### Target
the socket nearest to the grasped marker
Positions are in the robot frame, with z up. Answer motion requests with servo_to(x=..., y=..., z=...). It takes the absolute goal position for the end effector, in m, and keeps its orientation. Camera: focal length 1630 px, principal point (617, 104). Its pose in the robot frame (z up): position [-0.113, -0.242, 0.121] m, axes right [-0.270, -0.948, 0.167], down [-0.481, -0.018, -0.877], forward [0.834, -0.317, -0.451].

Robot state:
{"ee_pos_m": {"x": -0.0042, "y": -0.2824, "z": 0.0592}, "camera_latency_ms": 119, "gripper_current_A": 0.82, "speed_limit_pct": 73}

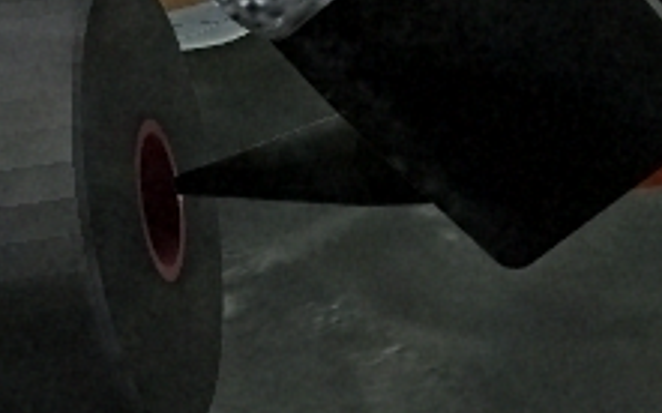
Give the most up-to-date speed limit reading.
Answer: 73%
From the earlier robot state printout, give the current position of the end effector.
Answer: {"x": -0.0042, "y": -0.2824, "z": 0.0592}
